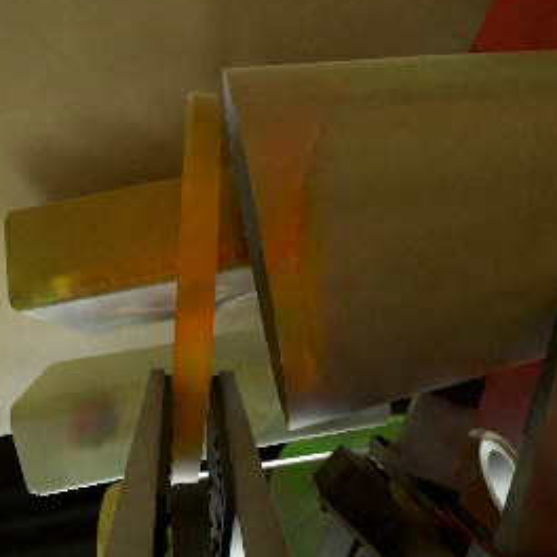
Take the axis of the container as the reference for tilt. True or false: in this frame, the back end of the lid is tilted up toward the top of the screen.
True
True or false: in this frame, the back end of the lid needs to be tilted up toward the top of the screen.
False
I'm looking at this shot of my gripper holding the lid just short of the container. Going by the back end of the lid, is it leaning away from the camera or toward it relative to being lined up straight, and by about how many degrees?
Toward the camera, 7°
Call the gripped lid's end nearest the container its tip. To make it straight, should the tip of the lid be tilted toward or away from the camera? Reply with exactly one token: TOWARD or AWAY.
TOWARD
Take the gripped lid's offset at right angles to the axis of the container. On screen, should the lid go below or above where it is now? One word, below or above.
above
